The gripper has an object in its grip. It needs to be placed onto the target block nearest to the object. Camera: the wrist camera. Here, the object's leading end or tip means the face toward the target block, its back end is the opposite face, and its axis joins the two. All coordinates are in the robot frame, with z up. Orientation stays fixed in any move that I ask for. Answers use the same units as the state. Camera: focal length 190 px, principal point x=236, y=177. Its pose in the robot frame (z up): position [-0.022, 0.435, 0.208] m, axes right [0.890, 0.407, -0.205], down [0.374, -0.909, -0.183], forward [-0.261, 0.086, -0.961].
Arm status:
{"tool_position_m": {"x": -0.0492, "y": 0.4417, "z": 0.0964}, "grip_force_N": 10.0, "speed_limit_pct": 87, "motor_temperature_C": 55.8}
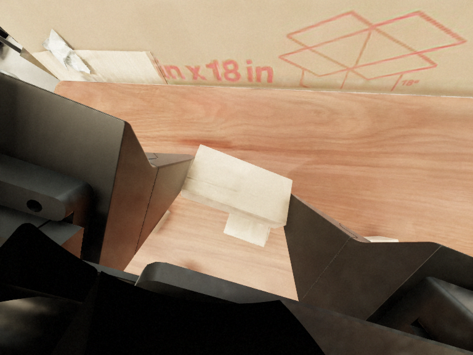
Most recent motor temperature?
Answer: 55.8 C
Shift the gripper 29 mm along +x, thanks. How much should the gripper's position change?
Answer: {"x": 0.0290, "y": 0.0000, "z": 0.0000}
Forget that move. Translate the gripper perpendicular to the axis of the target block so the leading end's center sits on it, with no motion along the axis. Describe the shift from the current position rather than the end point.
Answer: {"x": 0.0125, "y": -0.0136, "z": 0.0000}
